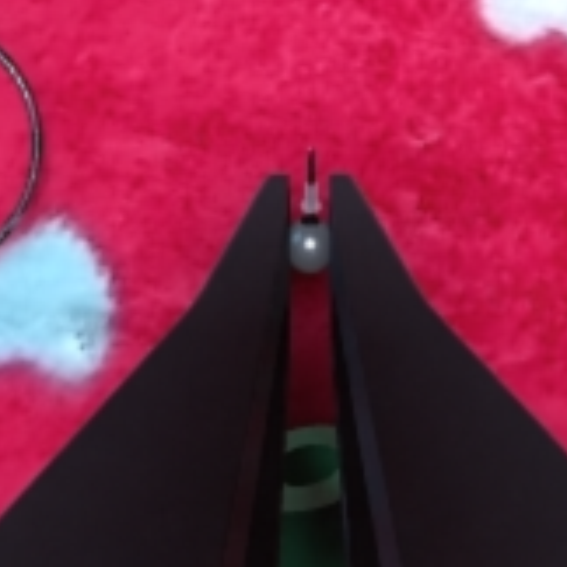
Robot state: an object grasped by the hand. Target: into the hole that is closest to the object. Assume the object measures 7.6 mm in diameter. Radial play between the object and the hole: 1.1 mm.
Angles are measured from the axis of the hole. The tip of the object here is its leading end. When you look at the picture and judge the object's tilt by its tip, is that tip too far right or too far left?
The tip is too far left.
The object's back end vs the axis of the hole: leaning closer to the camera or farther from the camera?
Closer
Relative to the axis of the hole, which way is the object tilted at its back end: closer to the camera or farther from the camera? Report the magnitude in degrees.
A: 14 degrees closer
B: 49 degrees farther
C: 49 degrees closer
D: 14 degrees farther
A
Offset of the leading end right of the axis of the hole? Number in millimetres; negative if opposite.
4.1
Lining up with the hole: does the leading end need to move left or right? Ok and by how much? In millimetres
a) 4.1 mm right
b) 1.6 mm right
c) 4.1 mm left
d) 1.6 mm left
c
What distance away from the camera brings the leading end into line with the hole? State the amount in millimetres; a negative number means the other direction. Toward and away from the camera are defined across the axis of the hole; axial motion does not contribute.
-0.4
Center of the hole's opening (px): (307, 464)
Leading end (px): (309, 269)
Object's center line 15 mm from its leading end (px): (311, 170)
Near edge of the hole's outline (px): (309, 485)
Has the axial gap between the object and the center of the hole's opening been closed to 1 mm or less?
No
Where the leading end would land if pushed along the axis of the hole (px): (335, 457)
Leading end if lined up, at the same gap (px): (280, 275)
